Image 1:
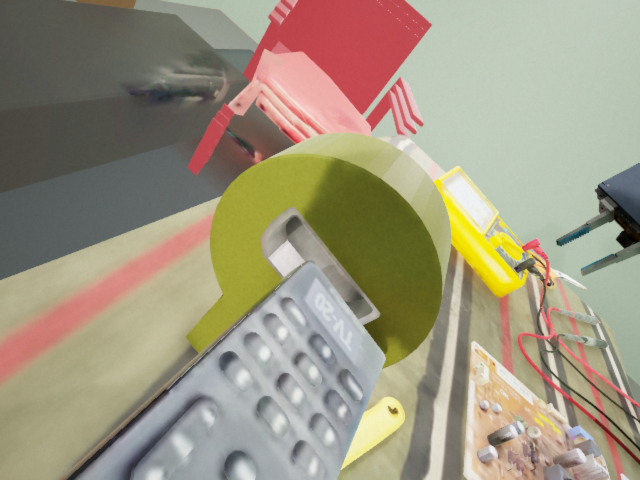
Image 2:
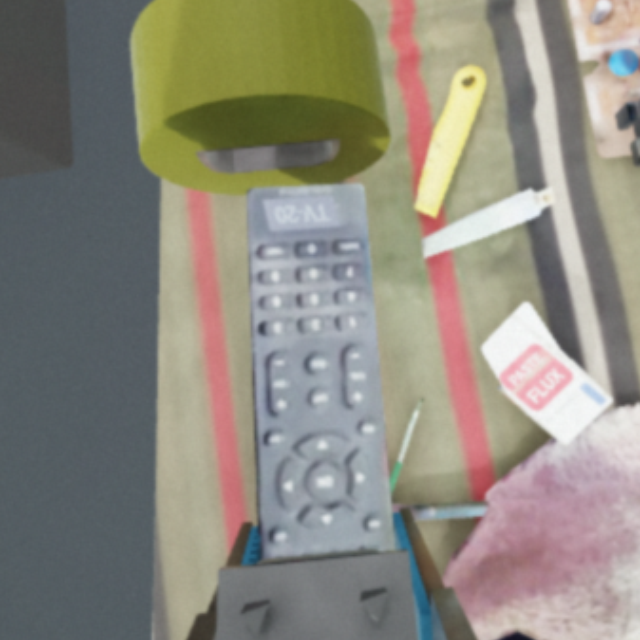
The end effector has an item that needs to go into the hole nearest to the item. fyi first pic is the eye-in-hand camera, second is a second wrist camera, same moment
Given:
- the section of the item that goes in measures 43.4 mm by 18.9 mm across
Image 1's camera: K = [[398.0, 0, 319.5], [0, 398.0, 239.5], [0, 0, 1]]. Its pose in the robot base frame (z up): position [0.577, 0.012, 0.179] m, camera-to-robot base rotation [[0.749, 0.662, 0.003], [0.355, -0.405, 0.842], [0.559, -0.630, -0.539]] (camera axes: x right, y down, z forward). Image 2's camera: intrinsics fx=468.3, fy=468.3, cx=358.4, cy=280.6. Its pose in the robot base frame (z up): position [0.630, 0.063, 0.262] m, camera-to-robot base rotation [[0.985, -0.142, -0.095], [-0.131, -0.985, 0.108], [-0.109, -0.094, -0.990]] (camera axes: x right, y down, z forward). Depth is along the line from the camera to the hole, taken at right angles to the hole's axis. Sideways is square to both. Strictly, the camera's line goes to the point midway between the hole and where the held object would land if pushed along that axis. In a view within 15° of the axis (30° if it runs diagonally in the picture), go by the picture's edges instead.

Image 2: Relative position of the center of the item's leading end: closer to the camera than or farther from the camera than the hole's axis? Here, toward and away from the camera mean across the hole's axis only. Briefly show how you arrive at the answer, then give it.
Image 2: leading end at [306, 192], hole at [271, 158]
Image 1: leading end at [330, 318], hole at [314, 276]
Let g be the gap along the axis, d the offset away from image 2's camera, and s the offset to the right in image 2
s ≈ 11.6 mm
In image 2 it looks 13.6 mm out along the axis: 0.93 g + 0.37 d - 0.01 s = 13.6
In image 1 it looks 8.1 mm out along the axis: 0.6 g + 0.76 d + 0.24 s = 8.1
Solving: g = 17.4 mm, d = -6.8 mm
So: closer

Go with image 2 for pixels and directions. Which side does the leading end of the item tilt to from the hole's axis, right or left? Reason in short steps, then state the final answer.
Leading end at [306, 192]
50 mm back along its center line: [314, 323]
If it were straight, that would be at [322, 322]
The difference has a component of 7.9 px left
At about 2.71 px/mm, that's 7.9 / 2.71 = 2.9 mm
Its back end leans asin(2.9 / 50) = 3° that way, so its leading end points right
So: right

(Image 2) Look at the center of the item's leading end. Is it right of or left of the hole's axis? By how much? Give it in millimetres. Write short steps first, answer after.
Leading end at [306, 192], hole at [271, 158]
Gap along the axis ≈ 17.6 mm
Pushed straight in, it lands at [300, 148]
Its miss has a component of 29.8 px right
Scale that way ≈ 2.57 px/mm
Offset = 29.8 / 2.57 = 11.6 mm
So: right, 11.6 mm

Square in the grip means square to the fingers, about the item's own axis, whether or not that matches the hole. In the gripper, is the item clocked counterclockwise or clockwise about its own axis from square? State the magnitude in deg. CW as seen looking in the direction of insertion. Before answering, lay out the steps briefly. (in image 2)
Across its leading end, its midline runs from [249, 194] to [361, 190]
Square in the fingers, that would run from [249, 195] to [361, 189]
So it's rolled about 1° clockwise
So: clockwise, 1°

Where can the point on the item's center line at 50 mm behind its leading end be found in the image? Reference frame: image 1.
[253, 428]

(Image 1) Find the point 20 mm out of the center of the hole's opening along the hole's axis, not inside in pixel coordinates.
[292, 304]

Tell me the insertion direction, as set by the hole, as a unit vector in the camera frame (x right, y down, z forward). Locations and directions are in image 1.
[0.35, -0.41, 0.84]

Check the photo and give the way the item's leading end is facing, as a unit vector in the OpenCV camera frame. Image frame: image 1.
[0.39, -0.36, 0.85]

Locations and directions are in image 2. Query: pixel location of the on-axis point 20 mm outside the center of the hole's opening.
[277, 206]

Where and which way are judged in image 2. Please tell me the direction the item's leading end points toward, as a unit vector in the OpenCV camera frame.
[-0.07, -0.99, 0.11]

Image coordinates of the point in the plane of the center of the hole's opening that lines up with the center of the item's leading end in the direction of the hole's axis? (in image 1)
[345, 292]

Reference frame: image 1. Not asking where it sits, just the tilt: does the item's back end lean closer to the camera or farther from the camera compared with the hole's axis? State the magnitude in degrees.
closer, 1°
